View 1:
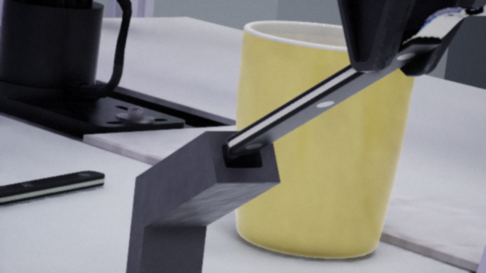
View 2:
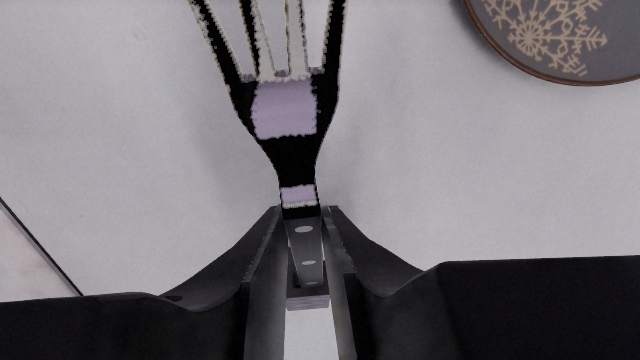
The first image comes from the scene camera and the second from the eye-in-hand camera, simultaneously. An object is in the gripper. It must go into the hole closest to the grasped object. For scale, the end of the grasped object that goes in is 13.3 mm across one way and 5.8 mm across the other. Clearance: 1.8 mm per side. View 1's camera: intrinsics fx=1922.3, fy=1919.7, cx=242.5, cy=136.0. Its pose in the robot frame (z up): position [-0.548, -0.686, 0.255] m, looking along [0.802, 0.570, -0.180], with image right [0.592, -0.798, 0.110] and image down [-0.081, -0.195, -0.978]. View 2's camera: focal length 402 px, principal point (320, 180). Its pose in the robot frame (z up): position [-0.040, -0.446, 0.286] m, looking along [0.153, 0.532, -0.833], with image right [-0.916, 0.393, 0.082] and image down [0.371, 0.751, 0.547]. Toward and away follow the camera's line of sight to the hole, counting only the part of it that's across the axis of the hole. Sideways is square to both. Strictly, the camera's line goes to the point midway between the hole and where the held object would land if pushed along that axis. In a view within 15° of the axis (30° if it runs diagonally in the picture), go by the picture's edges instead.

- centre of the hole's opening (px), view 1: (242, 156)
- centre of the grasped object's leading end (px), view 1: (234, 149)
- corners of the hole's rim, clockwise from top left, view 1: (221, 144), (258, 144), (263, 167), (225, 168)
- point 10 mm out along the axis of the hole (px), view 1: (256, 147)
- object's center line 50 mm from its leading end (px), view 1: (309, 104)
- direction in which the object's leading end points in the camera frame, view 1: [-0.53, 0.32, 0.79]
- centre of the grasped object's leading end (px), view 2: (311, 282)
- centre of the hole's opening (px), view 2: (306, 278)
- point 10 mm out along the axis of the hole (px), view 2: (305, 275)
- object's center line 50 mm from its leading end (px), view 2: (308, 261)
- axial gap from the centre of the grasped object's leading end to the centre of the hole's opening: 0 mm
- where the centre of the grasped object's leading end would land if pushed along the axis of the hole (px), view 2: (311, 282)
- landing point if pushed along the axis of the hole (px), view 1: (234, 149)
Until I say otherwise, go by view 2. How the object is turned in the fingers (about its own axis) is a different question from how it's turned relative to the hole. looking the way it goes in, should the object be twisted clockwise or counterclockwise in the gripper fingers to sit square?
clockwise
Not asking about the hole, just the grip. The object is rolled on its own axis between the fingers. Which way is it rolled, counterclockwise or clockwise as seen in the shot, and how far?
Counterclockwise, 3.1°
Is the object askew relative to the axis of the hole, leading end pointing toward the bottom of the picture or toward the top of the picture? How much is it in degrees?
down, 0.6°
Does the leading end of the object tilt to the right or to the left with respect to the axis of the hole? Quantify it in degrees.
right, 0.8°
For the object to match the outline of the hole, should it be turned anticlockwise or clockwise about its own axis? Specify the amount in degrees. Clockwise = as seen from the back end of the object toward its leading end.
clockwise, 2.4°
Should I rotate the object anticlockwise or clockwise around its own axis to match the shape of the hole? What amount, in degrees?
clockwise, 2.4°
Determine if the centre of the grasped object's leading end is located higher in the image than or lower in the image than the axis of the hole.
lower
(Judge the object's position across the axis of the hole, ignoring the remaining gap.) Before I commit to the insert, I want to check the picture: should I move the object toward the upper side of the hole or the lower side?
Move it toward the upper side in the picture.
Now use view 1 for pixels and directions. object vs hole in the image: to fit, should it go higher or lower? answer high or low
low
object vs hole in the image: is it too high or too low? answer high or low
high
